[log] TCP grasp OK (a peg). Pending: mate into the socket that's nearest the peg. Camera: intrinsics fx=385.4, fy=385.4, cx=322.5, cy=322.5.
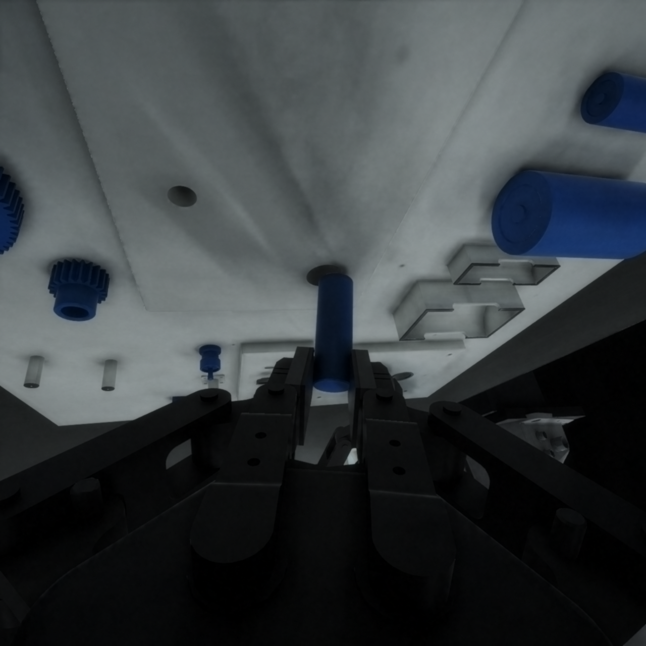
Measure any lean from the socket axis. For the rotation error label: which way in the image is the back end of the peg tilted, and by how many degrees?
Left, 11°

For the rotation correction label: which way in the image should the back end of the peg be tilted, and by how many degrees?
Right, 11°

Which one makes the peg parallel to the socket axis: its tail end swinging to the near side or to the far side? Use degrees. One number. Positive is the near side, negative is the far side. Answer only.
-1
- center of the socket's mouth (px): x=324, y=276
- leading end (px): x=335, y=282
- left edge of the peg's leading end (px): x=318, y=282
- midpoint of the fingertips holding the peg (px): x=330, y=377
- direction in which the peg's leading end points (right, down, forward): [0.05, -0.88, 0.46]
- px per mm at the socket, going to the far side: 1.2
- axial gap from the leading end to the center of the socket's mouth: 4.1 mm
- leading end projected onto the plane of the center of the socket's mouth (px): x=334, y=274
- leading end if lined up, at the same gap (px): x=325, y=283
